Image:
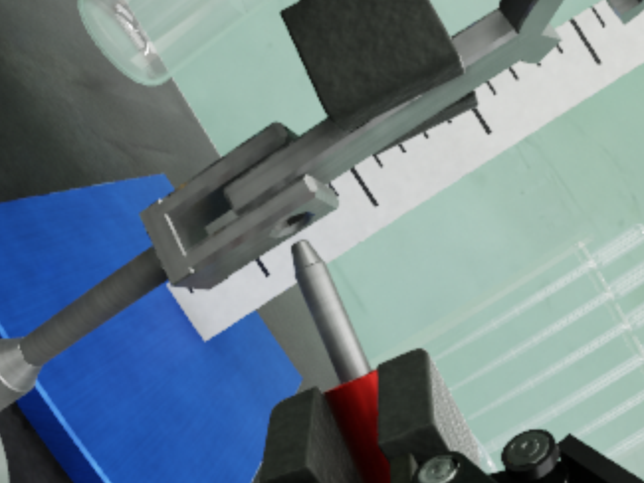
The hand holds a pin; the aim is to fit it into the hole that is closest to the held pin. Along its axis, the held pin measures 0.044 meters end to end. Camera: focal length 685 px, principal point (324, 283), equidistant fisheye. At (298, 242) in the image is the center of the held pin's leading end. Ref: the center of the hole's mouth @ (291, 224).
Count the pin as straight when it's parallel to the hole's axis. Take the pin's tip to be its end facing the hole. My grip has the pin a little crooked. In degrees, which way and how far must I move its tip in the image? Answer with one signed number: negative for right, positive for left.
4°

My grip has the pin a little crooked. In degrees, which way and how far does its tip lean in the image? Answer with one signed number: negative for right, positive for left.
-4°

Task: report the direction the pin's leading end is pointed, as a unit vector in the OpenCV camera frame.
[-0.39, -0.91, 0.12]

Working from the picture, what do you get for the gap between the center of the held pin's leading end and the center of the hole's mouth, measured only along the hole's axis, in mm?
2.2 mm

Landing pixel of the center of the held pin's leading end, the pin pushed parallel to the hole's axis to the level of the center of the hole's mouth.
(292, 229)

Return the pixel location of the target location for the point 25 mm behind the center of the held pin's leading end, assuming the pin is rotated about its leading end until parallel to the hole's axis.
(377, 392)

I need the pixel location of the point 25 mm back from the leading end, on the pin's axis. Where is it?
(365, 398)

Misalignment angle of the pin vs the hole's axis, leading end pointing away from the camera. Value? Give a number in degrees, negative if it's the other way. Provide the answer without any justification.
-5

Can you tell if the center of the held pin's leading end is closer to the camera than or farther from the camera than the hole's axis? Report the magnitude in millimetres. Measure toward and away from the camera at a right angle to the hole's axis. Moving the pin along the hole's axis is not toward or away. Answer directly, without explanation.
farther, 2.5 mm

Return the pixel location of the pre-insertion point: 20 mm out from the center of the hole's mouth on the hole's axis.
(355, 345)
